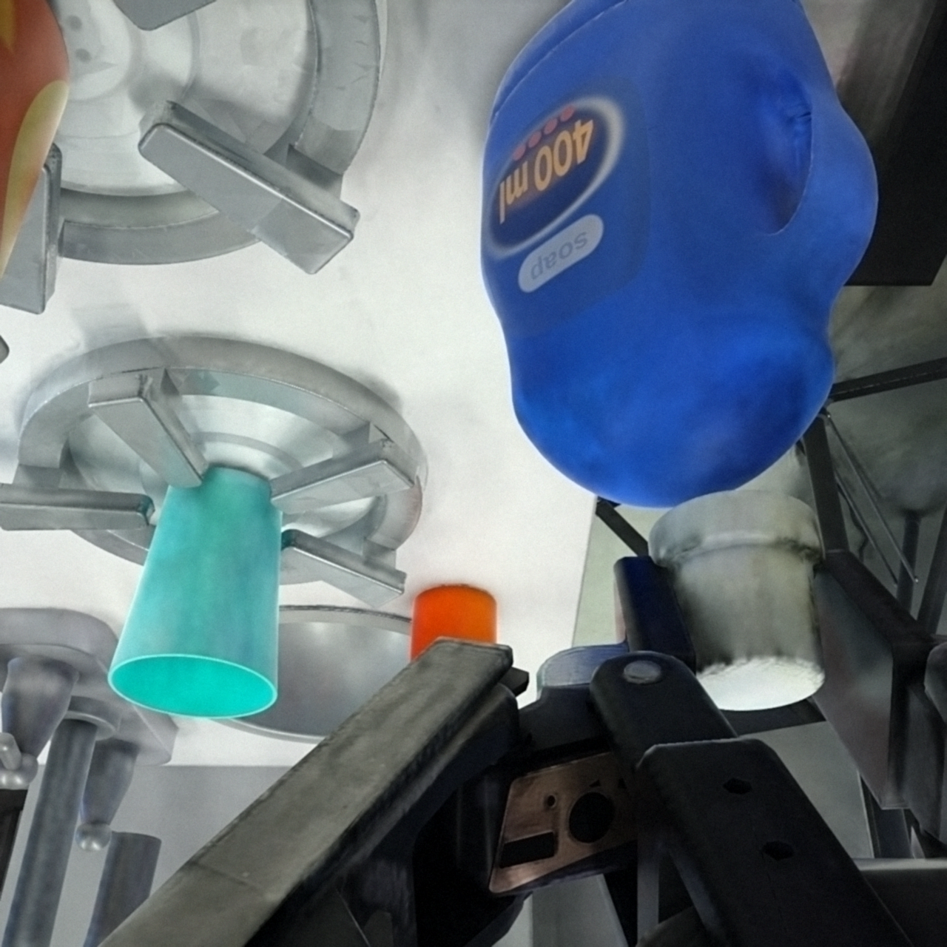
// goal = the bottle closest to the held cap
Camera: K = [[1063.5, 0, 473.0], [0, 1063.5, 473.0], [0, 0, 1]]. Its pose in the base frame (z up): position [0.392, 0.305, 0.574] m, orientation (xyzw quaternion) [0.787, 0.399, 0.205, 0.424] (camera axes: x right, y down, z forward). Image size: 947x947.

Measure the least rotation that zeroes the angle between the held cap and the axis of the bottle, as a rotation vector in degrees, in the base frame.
[0, -1, 0]

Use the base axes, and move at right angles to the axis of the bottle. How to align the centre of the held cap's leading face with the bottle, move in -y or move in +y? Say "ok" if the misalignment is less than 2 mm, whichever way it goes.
-y

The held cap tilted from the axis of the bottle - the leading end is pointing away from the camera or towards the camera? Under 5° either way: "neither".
neither

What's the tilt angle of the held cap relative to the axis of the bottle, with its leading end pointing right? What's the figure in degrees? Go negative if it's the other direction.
0

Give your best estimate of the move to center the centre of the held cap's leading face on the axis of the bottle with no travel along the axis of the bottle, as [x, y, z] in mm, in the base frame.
[-1.9, -4.8, 0.0]

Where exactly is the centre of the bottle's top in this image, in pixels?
(691, 483)

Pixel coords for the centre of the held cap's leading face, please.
(731, 532)

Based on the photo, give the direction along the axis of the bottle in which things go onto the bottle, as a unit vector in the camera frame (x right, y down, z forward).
[0.01, -0.83, 0.56]

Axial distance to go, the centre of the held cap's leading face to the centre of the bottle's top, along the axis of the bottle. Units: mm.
9.8 mm

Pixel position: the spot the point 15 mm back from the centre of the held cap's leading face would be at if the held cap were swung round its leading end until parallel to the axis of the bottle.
(744, 621)

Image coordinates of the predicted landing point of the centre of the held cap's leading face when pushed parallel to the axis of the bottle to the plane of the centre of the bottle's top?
(724, 478)

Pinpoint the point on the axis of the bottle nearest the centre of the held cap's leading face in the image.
(697, 536)
